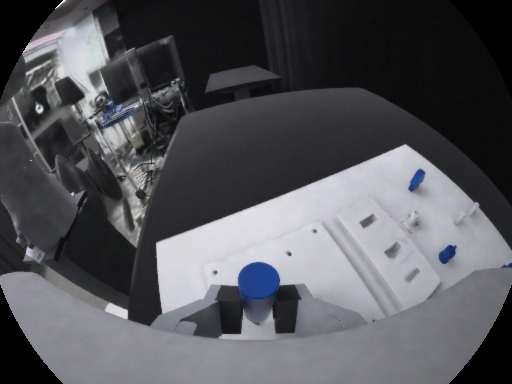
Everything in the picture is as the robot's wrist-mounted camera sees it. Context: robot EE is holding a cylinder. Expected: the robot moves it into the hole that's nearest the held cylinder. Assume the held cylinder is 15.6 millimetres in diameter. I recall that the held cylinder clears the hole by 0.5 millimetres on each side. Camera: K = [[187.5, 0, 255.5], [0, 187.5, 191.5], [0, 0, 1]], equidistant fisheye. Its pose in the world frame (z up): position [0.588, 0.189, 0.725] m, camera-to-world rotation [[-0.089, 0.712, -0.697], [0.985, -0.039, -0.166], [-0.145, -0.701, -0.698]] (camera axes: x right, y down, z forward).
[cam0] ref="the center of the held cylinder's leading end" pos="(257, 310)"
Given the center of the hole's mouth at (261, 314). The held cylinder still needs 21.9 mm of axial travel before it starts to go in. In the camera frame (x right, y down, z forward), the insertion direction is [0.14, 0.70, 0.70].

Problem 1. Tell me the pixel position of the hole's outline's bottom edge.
(261, 325)
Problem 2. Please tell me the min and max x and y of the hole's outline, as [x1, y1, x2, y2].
[249, 303, 273, 325]
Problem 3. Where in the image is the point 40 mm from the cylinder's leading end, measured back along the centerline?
(258, 287)
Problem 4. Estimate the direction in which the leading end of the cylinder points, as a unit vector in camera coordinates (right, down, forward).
[-0.01, 0.77, 0.64]
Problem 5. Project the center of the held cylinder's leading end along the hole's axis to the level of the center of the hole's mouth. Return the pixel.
(261, 315)
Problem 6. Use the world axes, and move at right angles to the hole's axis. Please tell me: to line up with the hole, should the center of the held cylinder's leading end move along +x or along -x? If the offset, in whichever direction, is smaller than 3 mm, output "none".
none
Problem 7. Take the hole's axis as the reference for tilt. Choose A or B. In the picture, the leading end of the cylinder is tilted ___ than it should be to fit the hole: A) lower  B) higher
A
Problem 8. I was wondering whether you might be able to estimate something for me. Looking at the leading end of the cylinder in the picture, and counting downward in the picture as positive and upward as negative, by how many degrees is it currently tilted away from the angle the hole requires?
+5°
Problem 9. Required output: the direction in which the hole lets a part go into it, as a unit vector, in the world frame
[0.00, 0.00, -1.00]
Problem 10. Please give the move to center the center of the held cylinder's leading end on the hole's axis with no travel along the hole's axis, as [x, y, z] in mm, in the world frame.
[-0.5, -0.1, 0.0]
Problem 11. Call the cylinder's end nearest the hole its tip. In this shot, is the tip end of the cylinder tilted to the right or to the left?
It's tilted to the left.
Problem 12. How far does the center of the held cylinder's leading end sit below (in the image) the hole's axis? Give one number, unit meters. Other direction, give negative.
0.0005
